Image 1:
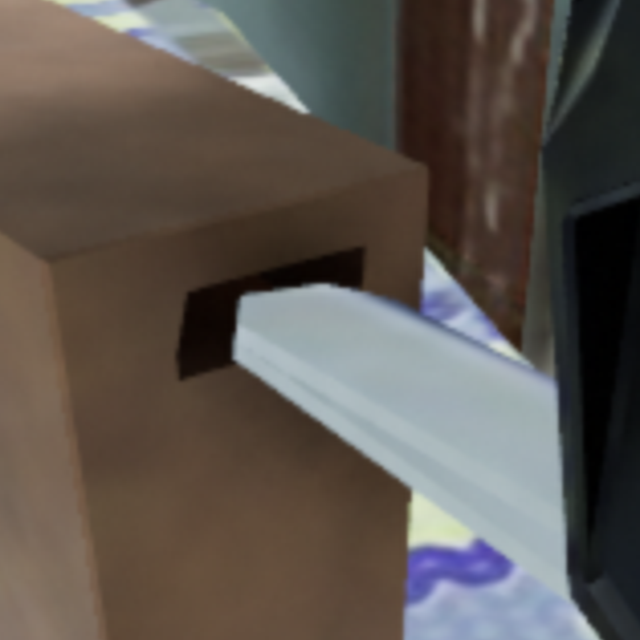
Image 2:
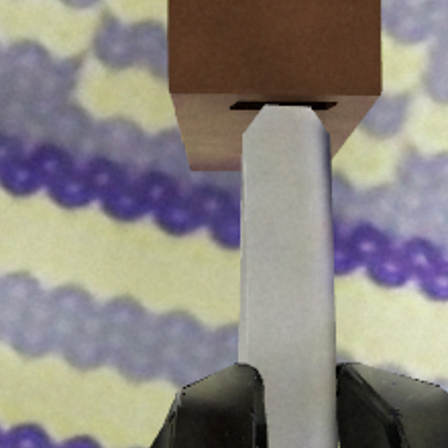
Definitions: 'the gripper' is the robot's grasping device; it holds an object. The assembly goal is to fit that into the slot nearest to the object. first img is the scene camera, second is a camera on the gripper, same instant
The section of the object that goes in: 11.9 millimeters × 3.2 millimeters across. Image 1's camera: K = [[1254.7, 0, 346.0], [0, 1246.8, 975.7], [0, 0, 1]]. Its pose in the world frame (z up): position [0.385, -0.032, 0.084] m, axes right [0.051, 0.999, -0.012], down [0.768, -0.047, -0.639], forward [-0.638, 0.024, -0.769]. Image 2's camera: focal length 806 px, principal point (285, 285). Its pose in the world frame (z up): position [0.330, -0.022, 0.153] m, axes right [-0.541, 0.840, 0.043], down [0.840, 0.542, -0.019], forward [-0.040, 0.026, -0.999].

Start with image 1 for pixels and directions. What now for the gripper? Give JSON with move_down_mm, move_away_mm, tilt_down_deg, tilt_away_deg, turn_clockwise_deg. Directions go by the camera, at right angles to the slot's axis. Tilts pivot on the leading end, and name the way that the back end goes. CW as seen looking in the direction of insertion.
{"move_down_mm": 0.5, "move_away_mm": -0.1, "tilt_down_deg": 0, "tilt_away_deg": 0, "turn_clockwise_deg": -5}
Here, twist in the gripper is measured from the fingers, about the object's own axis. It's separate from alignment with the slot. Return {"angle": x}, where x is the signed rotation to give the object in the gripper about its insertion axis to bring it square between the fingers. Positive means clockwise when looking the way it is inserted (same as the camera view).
{"angle": -6}
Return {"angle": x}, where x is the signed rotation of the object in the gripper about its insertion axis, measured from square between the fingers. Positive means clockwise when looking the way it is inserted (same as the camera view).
{"angle": 6}
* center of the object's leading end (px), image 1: (280, 306)
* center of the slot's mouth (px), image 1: (272, 312)
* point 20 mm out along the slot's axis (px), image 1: (494, 445)
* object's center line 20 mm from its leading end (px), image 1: (503, 440)
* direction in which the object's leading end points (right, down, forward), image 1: [-0.59, -0.62, 0.52]
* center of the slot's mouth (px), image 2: (282, 105)
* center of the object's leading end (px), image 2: (286, 107)
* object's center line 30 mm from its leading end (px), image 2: (287, 346)
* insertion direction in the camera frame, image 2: [-0.01, -1.00, 0.02]
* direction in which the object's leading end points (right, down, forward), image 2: [-0.01, -1.00, 0.02]
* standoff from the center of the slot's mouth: 0 mm
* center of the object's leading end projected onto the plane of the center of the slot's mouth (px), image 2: (286, 105)
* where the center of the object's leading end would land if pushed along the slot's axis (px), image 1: (278, 305)
